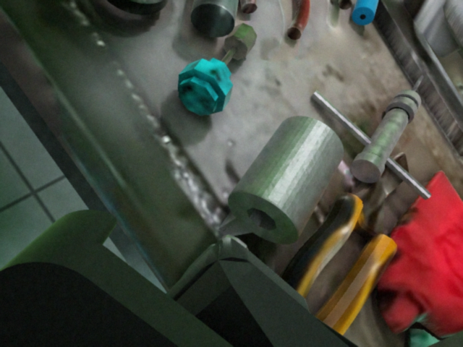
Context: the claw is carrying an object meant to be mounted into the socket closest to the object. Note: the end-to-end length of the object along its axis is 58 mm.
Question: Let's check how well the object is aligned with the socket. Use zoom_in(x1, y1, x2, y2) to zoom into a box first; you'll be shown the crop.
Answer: zoom_in(180, 170, 300, 290)
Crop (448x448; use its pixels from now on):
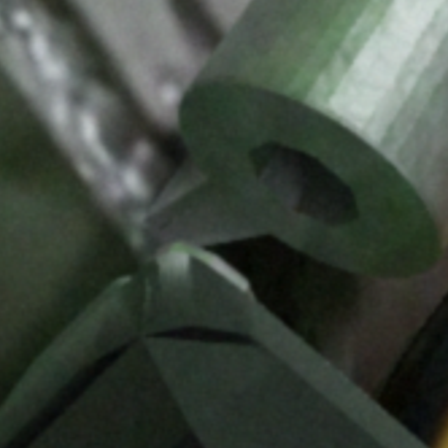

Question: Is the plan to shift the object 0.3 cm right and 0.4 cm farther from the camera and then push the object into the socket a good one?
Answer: Yes. It's already straight, so go ahead.
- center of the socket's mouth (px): (303, 184)
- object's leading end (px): (211, 273)
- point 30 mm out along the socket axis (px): (164, 402)
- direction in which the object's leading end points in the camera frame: [0.52, -0.71, 0.47]
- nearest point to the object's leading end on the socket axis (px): (228, 302)
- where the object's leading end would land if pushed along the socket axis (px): (289, 154)
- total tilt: 1 degree
